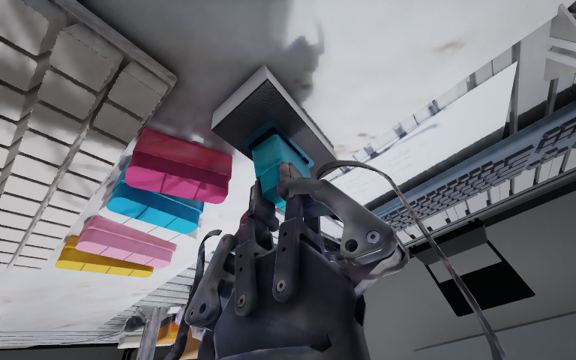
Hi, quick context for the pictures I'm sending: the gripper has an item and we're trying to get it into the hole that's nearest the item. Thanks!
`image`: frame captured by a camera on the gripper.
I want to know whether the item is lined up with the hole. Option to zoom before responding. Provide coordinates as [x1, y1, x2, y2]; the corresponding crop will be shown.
[230, 80, 340, 190]
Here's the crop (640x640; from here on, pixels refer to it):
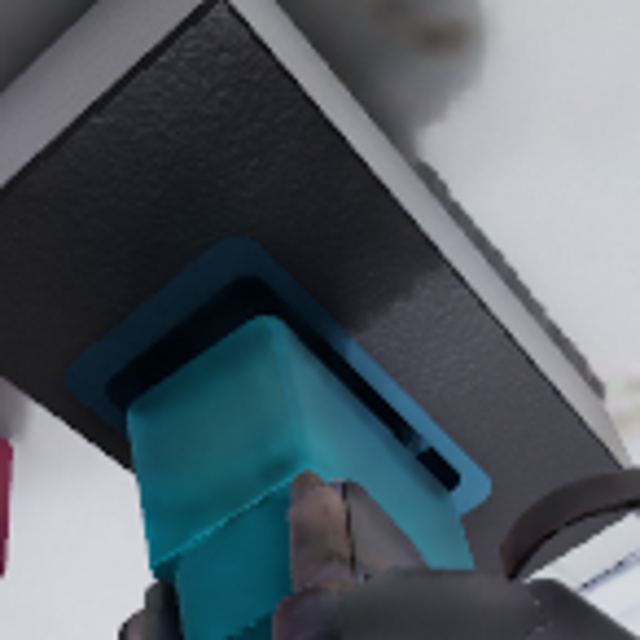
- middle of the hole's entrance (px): [293, 439]
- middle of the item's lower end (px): [301, 459]
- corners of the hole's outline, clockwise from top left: [94, 390], [249, 265], [468, 481], [328, 574]
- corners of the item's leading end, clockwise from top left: [116, 411], [267, 306], [459, 501], [327, 579]
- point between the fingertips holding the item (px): [273, 585]
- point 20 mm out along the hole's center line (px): [309, 510]
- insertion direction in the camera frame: [-0.17, -0.71, 0.68]
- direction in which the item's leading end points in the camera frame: [-0.19, -0.76, 0.62]
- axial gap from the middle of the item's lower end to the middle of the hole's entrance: 7 mm
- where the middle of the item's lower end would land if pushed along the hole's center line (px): [295, 436]
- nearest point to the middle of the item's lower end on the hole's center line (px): [299, 462]

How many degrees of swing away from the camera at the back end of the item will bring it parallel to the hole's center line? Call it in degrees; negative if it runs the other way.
-4

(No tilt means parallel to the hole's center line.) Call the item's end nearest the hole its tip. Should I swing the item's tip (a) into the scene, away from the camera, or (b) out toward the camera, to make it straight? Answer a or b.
a

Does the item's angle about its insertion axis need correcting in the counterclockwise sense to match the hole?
Yes.

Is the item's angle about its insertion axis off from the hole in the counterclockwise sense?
No.

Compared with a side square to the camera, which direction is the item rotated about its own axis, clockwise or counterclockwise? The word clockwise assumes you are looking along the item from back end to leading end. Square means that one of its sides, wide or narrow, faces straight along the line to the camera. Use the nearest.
counterclockwise

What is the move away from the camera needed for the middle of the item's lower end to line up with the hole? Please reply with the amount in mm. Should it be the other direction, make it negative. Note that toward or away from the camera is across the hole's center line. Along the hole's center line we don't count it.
1
